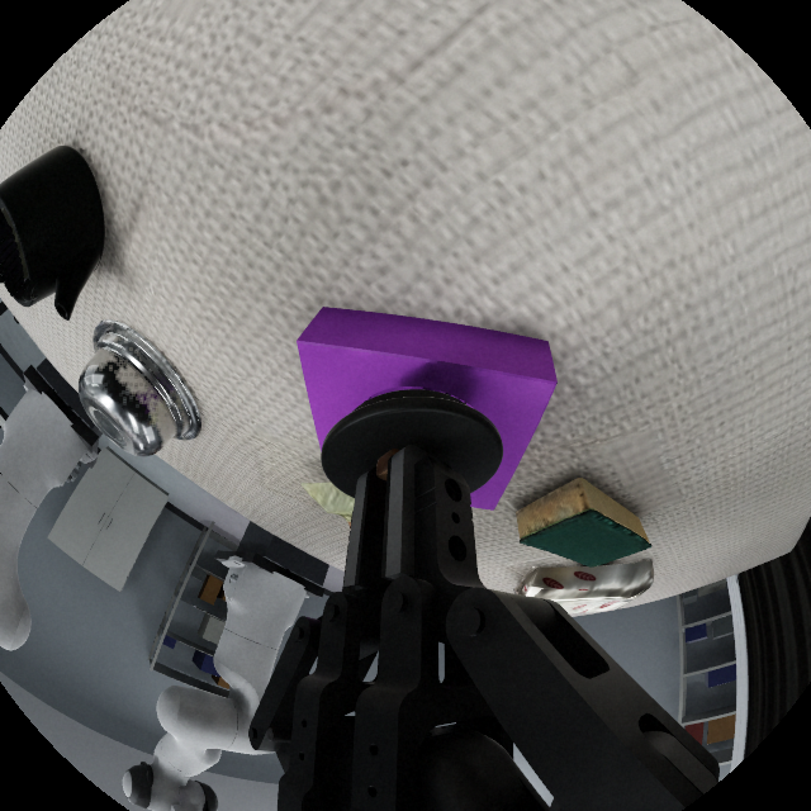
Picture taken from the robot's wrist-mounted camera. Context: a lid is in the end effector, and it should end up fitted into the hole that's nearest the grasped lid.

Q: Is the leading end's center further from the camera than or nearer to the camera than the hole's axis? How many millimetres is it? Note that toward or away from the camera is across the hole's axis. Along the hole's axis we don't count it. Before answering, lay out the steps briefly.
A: Leading end at [411, 438], hole at [421, 439]
Gap along the axis ≈ 22.1 mm
Pushed straight in, it lands at [421, 395]
Its miss has a component of 42.5 px nearer to the camera
Scale that way ≈ 1.61 px/mm
Offset = 42.5 / 1.61 = 26.4 mm
=> nearer, 26.4 mm
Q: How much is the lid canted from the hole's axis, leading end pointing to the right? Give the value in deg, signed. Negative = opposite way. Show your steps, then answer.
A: Leading end at [411, 438]
10 mm back along its center line: [412, 463]
If it were straight, that would be at [405, 462]
The difference has a component of 7.2 px to the right
At about 3.06 px/mm, that's 7.2 / 3.06 = 2.4 mm
Its back end leans asin(2.4 / 10) = 14° that way, so its leading end points to the left
=> -14
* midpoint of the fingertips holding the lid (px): [407, 491]
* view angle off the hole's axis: 51°
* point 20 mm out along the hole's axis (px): [413, 476]
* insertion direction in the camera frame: [0.20, -0.70, 0.69]
